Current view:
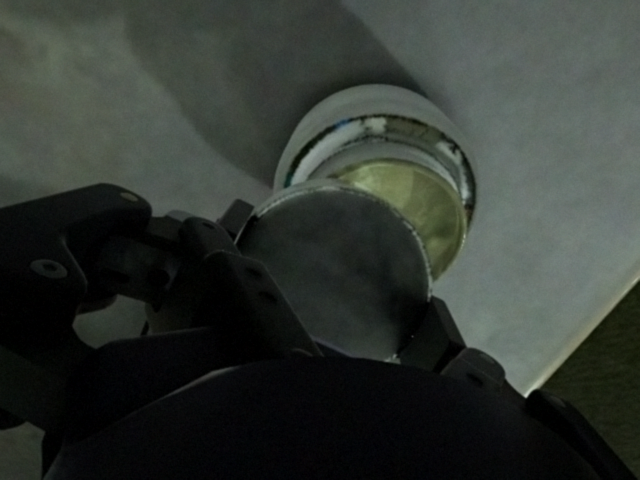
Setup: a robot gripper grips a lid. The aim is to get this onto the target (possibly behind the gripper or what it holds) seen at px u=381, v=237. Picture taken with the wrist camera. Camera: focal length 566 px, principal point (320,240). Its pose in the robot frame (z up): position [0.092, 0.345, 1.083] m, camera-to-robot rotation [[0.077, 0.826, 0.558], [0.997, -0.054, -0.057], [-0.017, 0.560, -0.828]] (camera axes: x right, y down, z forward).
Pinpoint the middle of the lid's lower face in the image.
(329,274)
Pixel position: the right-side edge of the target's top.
(468,231)
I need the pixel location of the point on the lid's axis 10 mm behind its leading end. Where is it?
(329,284)
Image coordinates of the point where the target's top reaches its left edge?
(295,242)
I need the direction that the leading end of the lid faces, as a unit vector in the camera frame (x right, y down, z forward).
[0.01, -0.26, 0.97]
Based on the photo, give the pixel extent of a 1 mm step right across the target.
2.8
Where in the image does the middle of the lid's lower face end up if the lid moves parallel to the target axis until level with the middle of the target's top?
(329,238)
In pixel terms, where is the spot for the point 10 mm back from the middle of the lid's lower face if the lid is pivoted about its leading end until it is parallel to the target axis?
(328,293)
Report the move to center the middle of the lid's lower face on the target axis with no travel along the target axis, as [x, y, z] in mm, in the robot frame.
[0.6, 18.4, 0.0]
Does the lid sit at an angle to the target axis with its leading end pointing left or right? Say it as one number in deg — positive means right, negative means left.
-2
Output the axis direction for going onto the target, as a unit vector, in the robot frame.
[0.00, 0.00, -1.00]
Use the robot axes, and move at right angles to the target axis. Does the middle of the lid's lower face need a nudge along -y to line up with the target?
no
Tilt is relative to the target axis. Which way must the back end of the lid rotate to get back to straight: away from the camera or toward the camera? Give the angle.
Away from the camera, 19°
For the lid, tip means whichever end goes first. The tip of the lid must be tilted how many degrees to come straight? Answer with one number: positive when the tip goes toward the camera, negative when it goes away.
+19°
